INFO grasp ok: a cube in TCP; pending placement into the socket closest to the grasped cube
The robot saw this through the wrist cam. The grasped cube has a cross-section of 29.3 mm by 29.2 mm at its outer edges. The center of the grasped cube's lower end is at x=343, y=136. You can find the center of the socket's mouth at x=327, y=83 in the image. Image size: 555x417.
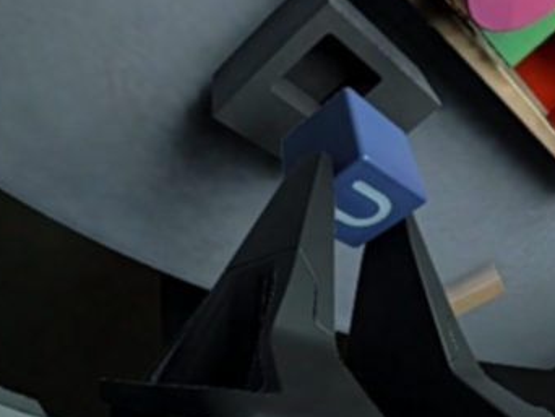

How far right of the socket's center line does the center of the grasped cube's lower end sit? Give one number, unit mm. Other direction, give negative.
-0.8
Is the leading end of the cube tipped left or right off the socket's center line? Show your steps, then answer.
Leading end at x=343, y=136
20 mm back along its center line: x=353, y=183
If it were straight, that would be at x=359, y=180
The difference has a component of 6.0 px left
At about 3.49 px/mm, that's 6.0 / 3.49 = 1.7 mm
Its back end leans asin(1.7 / 20) = 5° that way, so its leading end points right
Answer: Right
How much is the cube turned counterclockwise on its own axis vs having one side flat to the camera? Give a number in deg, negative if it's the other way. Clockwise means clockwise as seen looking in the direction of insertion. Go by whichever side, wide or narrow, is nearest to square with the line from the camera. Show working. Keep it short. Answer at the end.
Across its leading end, its midline runs from x=310, y=161 to x=378, y=109
Square to the camera, that would run from x=298, y=145 to x=388, y=127
So it's rolled about 34° counterclockwise
Answer: +34
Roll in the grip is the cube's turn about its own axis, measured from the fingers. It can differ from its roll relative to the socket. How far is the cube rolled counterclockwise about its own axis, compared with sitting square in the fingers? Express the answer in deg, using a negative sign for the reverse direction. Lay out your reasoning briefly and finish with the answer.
Across its leading end, its midline runs from x=310, y=161 to x=378, y=109
Square in the fingers, that would run from x=311, y=162 to x=377, y=108
So it's rolled about 2° clockwise
Answer: -2
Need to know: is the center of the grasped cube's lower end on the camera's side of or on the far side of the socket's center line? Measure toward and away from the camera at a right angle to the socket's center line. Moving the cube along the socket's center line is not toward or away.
Far side
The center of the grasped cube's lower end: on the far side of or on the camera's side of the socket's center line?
Far side
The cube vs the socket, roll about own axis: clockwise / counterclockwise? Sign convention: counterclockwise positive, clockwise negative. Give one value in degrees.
0
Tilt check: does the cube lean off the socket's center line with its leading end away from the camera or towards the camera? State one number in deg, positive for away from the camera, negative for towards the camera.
-1
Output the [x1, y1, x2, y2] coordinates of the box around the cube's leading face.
[277, 83, 406, 180]
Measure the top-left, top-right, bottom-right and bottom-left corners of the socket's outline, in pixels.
x=268, y=89, x=329, y=30, x=384, y=79, x=326, y=130
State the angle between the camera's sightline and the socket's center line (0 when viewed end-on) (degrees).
36°
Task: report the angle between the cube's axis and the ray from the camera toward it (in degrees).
44°
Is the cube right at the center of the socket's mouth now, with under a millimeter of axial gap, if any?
No
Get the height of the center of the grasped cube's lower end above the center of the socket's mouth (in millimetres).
26.7 mm
